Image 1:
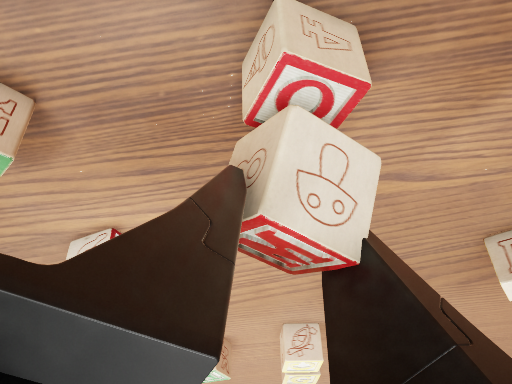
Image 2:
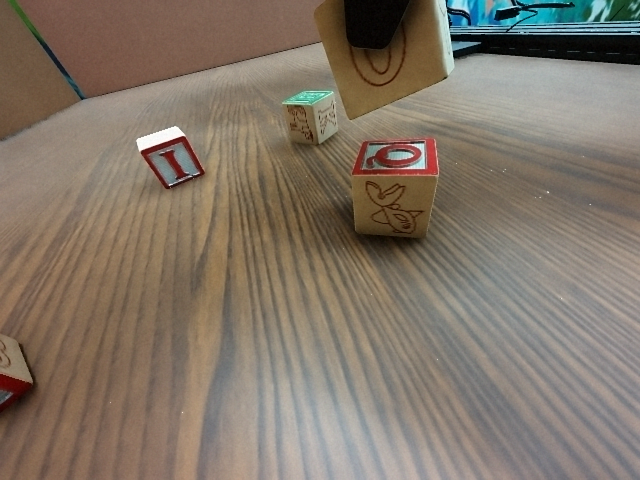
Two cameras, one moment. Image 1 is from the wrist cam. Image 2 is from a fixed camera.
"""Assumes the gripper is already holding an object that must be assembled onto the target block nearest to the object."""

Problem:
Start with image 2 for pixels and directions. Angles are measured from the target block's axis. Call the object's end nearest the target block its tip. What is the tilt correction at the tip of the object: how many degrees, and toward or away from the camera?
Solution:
11° away from the camera
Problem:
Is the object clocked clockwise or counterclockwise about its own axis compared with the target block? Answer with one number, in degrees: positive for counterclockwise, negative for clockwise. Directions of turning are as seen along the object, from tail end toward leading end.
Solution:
-9
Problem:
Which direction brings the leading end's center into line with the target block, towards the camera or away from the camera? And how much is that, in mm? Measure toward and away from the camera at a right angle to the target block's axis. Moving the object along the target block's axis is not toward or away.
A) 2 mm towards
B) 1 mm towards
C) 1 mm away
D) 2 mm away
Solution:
A
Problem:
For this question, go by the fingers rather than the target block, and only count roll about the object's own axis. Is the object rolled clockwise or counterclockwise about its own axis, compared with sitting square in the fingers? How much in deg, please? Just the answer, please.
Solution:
Clockwise, 10 deg
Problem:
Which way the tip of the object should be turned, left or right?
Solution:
It should be turned to the left.
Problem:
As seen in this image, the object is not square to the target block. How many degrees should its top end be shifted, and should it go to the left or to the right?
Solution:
18 degrees, to the right
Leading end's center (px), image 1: [305, 149]
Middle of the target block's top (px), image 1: [305, 105]
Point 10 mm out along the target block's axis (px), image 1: [308, 128]
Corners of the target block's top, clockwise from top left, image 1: [283, 49], [375, 84], [322, 149], [240, 124]
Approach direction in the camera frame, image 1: [-0.02, -0.80, 0.61]
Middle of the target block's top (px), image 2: [395, 154]
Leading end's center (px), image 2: [402, 95]
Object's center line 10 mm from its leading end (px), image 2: [394, 61]
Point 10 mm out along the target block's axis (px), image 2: [396, 128]
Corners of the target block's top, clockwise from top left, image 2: [362, 140], [435, 136], [440, 174], [349, 174]
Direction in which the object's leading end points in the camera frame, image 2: [0.40, 0.81, 0.42]
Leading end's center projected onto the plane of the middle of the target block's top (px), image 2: [398, 151]
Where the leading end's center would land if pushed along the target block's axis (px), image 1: [299, 100]
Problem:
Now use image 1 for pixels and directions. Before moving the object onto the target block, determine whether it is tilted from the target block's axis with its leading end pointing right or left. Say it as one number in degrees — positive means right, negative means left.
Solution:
19
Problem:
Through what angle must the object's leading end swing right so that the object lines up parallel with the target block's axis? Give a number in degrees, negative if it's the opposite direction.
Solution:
-19
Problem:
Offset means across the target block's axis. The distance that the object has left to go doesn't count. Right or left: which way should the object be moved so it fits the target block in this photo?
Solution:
right
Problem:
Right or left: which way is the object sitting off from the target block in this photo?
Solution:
left
